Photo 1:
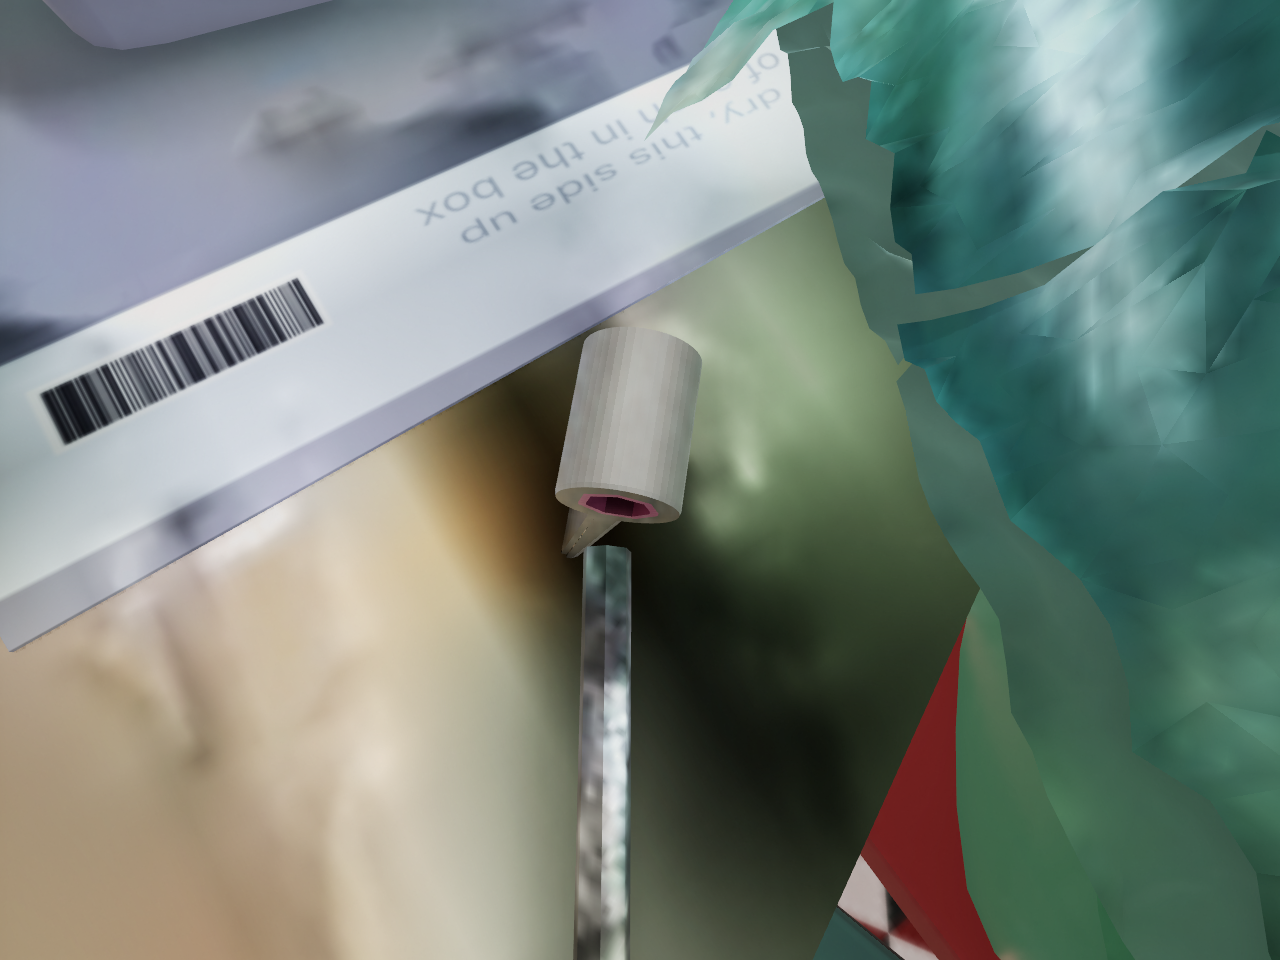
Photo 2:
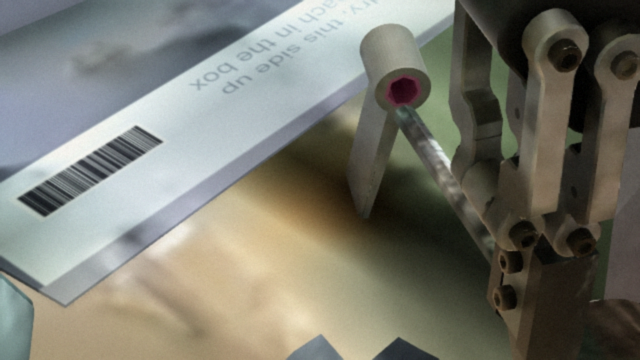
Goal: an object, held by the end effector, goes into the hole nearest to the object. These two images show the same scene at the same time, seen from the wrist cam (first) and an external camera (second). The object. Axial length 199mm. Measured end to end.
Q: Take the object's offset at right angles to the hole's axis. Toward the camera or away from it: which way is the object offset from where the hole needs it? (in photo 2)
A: Away

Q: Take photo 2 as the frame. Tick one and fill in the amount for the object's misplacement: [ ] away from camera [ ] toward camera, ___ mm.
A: Away from camera, 4 mm

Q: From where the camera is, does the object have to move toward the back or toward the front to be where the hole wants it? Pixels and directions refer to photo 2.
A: front

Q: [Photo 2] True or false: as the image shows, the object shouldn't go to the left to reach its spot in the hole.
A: True

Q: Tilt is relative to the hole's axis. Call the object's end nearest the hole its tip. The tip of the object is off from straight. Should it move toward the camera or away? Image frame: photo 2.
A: away

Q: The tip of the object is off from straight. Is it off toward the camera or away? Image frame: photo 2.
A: toward

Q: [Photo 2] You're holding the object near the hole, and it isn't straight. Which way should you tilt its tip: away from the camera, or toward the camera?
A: away

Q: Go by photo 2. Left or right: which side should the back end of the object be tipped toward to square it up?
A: Left
